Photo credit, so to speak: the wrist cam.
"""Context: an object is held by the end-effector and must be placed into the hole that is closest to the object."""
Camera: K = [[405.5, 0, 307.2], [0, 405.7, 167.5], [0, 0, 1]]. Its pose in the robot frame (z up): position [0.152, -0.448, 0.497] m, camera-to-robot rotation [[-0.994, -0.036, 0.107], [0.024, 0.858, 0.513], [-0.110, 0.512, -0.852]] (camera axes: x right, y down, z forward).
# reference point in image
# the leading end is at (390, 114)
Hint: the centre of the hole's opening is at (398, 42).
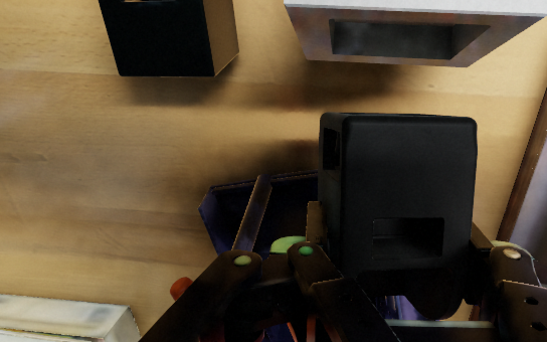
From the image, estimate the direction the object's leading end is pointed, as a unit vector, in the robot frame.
[0.00, -0.93, -0.38]

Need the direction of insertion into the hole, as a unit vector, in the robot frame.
[-0.04, -0.88, -0.47]

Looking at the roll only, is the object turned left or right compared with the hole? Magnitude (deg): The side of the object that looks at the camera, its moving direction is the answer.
13 degrees right

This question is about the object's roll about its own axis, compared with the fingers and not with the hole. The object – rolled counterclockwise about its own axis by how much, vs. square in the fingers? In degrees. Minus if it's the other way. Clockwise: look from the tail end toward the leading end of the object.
-8

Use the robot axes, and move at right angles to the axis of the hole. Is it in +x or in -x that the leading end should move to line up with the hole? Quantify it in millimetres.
0.1 mm -x

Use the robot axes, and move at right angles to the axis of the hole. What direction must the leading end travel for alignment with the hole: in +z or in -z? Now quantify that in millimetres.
6.2 mm +z

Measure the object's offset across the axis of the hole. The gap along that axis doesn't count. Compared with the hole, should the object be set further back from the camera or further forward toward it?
Further forward

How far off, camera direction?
7.0 mm too far from the camera.

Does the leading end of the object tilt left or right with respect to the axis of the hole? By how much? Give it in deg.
1 degree left

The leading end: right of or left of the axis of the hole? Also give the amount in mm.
0.8 mm left

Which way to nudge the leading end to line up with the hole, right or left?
Right

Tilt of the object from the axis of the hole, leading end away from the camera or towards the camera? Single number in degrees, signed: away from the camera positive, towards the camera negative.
-6
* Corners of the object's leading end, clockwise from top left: (320, 111), (422, 113), (479, 117), (345, 114)
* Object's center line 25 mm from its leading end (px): (386, 181)
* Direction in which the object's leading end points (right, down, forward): [0.02, -0.99, -0.16]

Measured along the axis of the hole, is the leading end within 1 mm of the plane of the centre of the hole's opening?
No
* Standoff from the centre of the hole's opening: 24.0 mm
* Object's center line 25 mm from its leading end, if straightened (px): (385, 182)
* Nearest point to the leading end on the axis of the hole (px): (392, 112)
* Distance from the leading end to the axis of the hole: 7.0 mm
